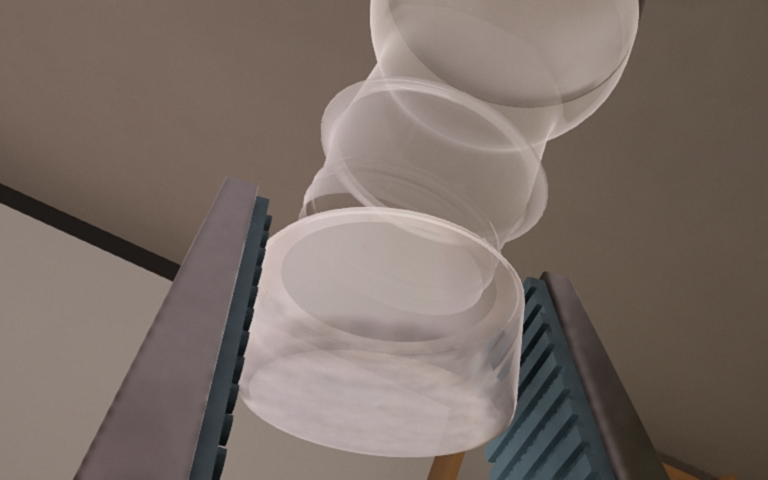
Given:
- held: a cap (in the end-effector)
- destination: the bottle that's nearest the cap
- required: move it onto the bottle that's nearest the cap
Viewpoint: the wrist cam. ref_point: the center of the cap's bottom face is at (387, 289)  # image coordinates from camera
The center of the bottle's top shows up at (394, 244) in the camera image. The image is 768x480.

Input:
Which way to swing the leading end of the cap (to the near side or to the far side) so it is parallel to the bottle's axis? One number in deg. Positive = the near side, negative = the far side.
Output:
7
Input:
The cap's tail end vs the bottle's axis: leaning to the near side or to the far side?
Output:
Near side
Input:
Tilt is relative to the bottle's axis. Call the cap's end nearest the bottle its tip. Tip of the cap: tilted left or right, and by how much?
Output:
Left by 14°
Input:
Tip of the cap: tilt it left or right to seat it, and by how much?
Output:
Right by 14°
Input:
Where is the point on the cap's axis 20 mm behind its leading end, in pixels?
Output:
(371, 408)
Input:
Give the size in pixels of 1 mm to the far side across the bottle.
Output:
3.1
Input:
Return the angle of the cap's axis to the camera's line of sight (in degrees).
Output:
57 degrees
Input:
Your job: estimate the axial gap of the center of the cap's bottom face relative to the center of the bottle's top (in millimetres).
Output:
8 mm
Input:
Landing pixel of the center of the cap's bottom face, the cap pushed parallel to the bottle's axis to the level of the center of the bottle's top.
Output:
(405, 248)
